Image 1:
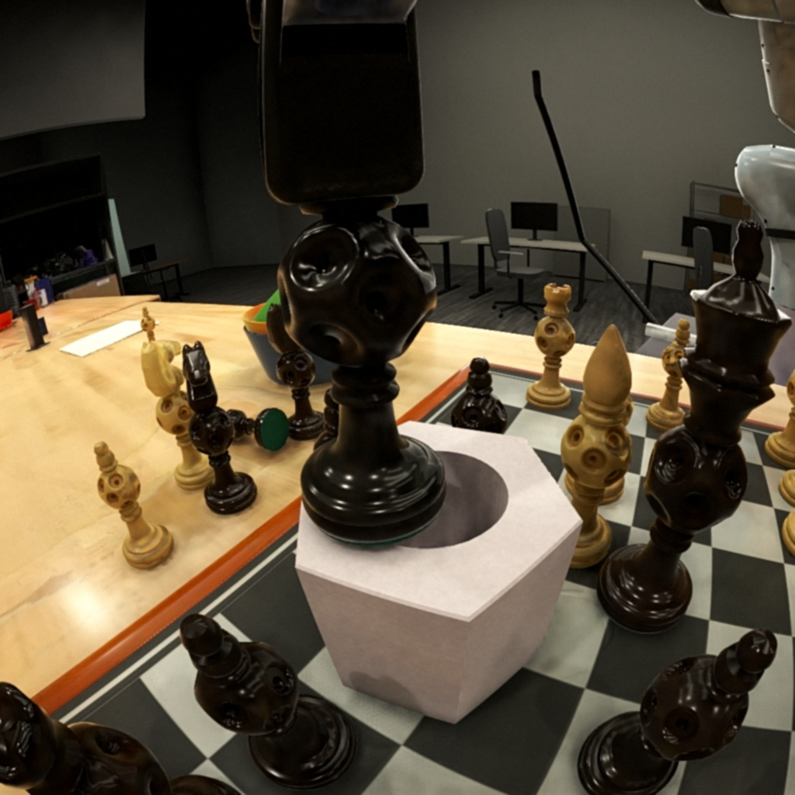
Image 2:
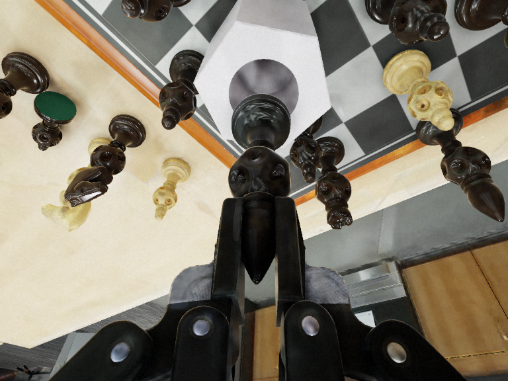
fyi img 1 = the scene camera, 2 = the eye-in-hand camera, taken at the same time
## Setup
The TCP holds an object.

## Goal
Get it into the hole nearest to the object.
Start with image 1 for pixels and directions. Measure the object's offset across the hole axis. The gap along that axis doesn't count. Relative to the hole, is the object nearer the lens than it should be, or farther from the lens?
Nearer
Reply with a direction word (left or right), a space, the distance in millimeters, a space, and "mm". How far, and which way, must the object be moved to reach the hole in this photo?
right 13 mm
